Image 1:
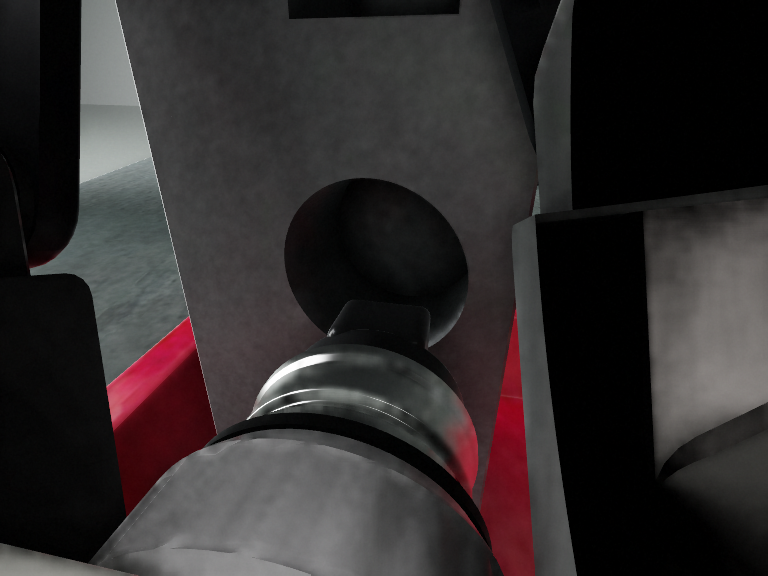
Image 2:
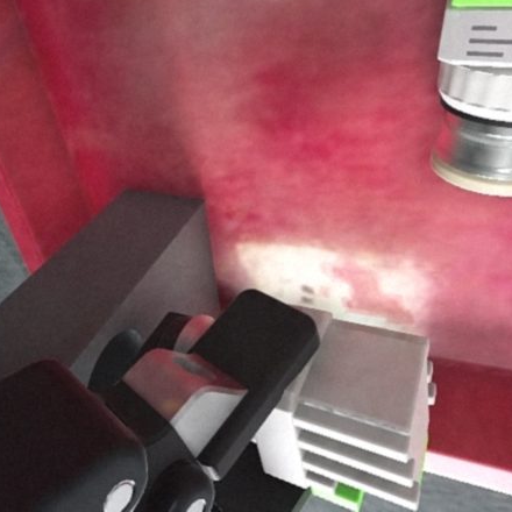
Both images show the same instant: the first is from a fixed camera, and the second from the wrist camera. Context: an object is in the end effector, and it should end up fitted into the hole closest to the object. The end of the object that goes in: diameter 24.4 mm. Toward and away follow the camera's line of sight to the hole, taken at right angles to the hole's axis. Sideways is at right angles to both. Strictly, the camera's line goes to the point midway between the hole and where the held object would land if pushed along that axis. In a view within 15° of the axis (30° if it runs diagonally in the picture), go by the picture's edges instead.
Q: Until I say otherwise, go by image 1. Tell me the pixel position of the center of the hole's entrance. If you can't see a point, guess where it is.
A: (370, 275)
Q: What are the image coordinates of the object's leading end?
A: (386, 368)
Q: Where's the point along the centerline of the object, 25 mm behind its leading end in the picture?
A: (333, 533)
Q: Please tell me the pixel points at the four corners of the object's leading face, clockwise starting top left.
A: (346, 295), (432, 303), (421, 433), (348, 422)
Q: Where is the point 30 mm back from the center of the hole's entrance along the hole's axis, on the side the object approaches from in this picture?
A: (256, 419)
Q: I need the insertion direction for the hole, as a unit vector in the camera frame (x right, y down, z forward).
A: [0.29, -0.43, 0.85]
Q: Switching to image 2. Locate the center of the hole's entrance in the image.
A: (117, 379)
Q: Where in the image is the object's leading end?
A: (154, 347)
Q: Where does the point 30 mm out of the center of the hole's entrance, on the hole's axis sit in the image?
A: (212, 413)
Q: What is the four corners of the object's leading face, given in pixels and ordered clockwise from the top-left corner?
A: (168, 308), (177, 336), (138, 390), (127, 361)
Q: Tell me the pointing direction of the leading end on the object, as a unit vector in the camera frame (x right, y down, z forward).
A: [-0.84, -0.04, 0.54]
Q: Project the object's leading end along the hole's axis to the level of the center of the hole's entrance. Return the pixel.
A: (133, 341)
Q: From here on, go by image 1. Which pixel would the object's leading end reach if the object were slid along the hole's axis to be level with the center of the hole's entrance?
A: (400, 340)
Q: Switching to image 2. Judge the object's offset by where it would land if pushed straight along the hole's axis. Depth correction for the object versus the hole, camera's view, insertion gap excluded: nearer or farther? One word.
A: nearer
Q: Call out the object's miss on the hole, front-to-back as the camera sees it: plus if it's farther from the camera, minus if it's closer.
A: +1.7 mm
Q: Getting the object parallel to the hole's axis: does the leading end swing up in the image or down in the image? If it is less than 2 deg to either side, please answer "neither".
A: neither
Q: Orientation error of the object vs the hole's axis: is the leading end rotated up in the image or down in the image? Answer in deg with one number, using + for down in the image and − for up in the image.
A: +1
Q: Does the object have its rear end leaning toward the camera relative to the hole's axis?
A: Yes
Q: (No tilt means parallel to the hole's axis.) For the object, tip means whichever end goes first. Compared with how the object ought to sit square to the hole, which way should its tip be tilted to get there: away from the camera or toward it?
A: Toward it
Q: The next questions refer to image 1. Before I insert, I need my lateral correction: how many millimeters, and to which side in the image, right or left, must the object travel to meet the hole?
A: 8.8 mm, left
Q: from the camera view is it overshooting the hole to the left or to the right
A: to the right
